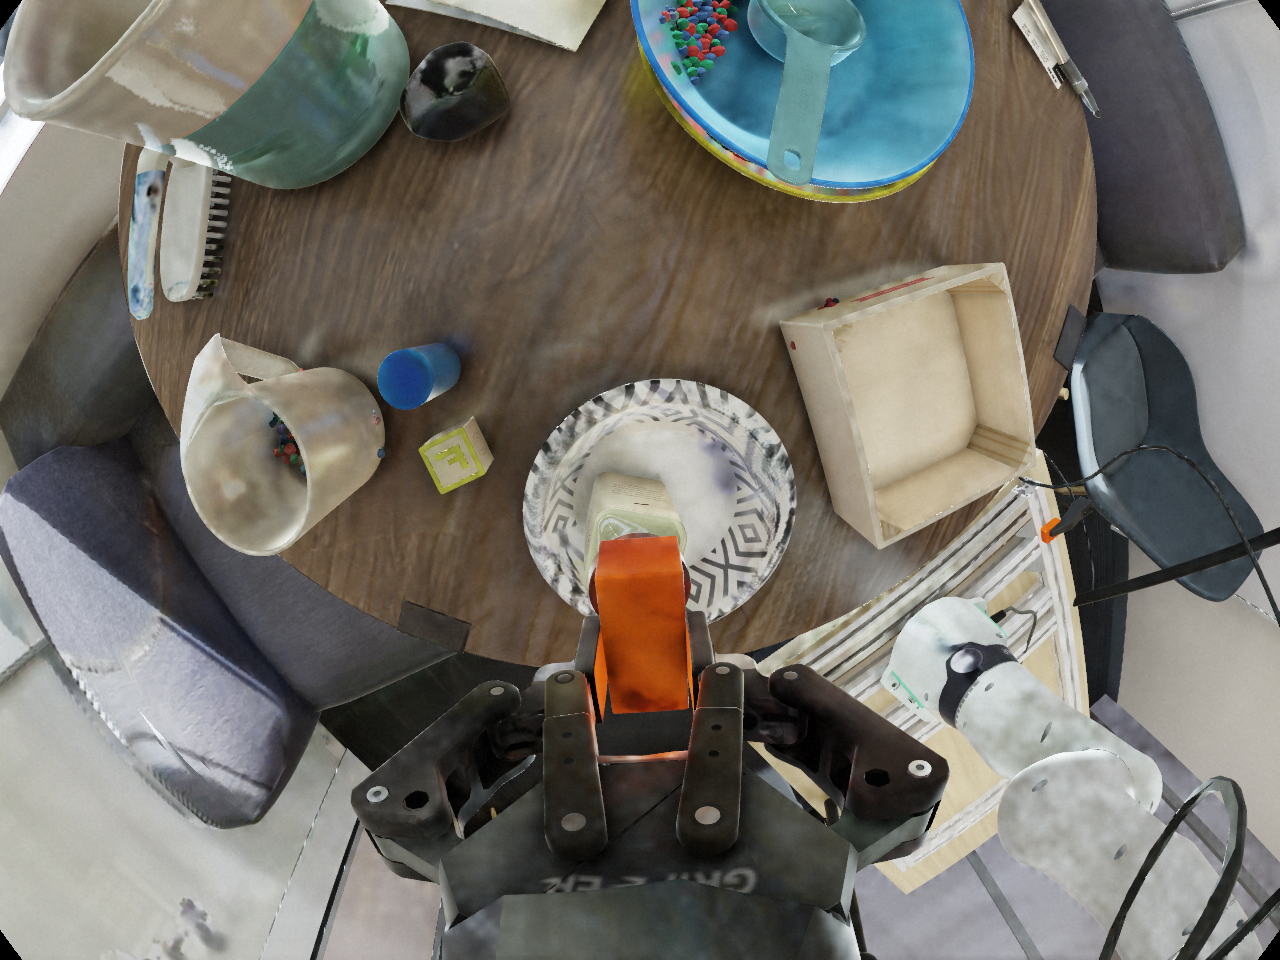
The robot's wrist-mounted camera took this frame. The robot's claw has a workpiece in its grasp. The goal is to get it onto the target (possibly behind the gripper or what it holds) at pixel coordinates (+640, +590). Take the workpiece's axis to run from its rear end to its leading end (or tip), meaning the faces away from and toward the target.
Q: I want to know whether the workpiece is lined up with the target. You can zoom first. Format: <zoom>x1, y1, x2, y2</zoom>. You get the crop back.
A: <zoom>520, 500, 730, 710</zoom>
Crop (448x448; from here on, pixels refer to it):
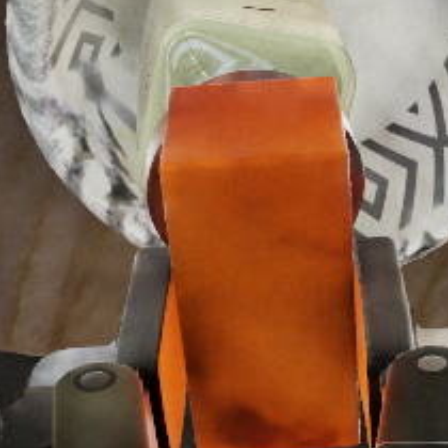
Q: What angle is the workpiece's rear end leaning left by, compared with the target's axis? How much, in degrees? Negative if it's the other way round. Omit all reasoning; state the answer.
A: 5.2
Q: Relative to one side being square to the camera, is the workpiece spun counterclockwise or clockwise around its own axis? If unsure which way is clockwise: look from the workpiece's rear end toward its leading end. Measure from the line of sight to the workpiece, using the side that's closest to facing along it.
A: counterclockwise
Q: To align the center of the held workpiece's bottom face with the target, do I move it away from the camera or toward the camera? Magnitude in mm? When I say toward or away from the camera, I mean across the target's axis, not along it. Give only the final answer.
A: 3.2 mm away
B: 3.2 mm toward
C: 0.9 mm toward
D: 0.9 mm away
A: A
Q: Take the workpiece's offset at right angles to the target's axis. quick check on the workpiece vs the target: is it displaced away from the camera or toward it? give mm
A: toward the camera, 3.2 mm
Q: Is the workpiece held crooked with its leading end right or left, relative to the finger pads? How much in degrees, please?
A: left, 0.6°
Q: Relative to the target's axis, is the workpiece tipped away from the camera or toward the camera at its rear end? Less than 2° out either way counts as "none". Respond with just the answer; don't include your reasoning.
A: none
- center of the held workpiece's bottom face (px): (264, 226)
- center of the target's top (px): (257, 193)
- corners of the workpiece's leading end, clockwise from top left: (169, 84), (335, 73), (348, 348), (202, 358)
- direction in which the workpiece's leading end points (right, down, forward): [-0.01, -0.31, 0.95]
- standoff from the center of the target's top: 18.4 mm
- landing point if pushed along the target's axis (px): (254, 179)
